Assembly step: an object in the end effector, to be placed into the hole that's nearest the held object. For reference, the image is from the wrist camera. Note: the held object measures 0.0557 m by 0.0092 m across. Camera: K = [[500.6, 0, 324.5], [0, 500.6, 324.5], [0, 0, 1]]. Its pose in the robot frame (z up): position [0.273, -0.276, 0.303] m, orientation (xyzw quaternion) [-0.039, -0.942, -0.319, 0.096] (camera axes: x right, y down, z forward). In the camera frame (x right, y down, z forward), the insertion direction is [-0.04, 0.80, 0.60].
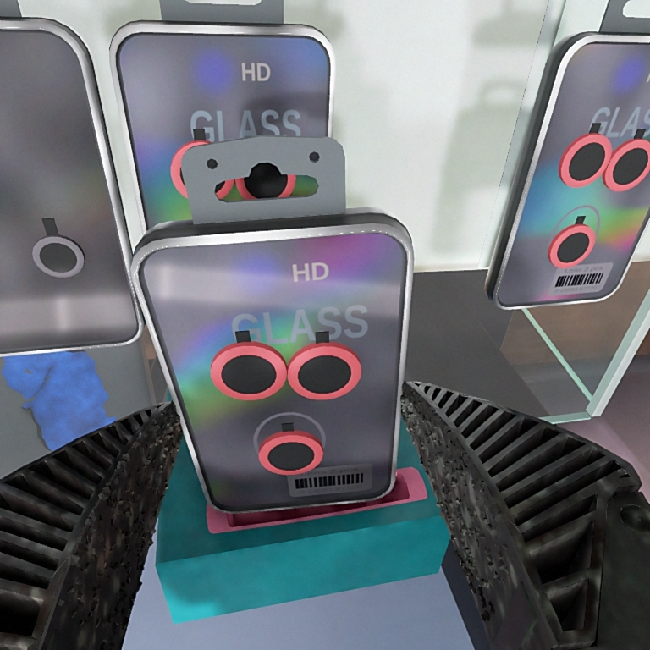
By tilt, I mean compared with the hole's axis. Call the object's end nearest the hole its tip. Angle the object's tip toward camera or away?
toward
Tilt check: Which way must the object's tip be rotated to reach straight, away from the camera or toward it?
The tip must be rotated 2.2° toward the camera.
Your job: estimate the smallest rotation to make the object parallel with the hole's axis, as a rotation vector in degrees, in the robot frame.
[1, 0, -5]
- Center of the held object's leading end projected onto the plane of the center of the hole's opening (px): (302, 501)
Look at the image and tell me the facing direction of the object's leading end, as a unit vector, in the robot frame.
[-0.03, 1.00, -0.02]
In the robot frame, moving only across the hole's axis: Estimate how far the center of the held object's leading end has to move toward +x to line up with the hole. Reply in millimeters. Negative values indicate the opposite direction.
-5
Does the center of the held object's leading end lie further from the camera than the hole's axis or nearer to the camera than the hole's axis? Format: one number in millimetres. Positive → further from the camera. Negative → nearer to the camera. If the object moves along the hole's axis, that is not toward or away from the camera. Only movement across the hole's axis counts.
-1
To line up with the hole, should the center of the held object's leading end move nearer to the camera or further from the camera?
Further
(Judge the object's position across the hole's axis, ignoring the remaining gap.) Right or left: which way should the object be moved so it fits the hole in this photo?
right
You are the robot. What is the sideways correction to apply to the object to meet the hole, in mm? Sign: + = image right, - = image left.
+5 mm
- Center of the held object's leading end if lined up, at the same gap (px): (319, 493)
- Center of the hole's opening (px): (319, 498)
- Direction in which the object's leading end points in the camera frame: [0.04, 0.78, 0.63]
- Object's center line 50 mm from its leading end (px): (288, 380)
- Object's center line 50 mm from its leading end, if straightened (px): (305, 375)
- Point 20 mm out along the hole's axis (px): (321, 457)
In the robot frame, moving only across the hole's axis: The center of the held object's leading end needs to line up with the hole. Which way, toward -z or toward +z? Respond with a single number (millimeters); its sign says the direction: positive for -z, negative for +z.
0
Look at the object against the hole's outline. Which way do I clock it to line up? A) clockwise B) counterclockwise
B
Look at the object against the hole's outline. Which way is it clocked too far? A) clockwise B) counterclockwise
A
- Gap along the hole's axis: 3 mm
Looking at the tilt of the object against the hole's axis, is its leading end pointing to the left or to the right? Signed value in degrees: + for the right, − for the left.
4.4
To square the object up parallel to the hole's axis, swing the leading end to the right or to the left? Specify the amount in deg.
Left, 4.4°
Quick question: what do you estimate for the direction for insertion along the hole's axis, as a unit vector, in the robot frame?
[0.05, 1.00, 0.00]
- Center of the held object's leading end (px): (302, 496)
